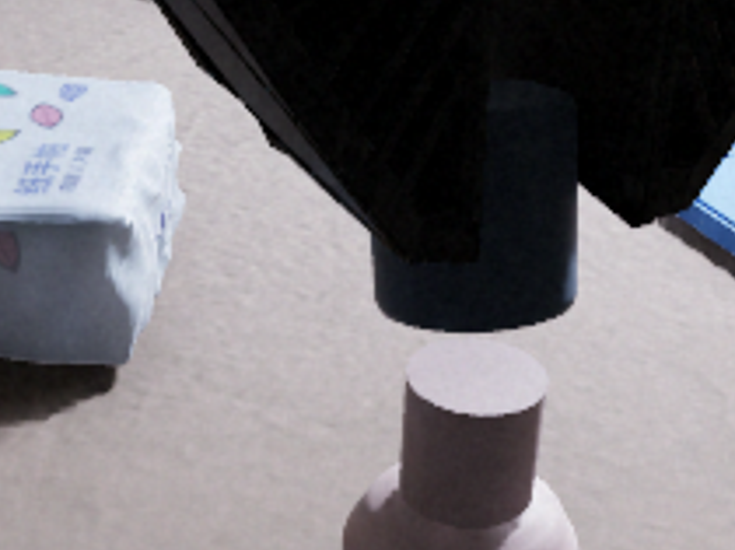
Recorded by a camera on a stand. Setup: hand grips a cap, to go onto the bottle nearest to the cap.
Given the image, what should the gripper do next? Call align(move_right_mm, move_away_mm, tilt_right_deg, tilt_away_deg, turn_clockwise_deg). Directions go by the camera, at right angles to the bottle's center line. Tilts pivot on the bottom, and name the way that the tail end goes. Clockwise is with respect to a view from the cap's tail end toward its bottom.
align(0.5, 3.9, 7, -12, 0)
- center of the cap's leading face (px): (476, 306)
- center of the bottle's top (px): (477, 374)
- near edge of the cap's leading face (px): (470, 337)
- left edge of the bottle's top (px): (405, 367)
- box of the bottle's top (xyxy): [406, 338, 548, 414]
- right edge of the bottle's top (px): (549, 382)
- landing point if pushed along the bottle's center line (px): (468, 400)
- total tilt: 14.3°
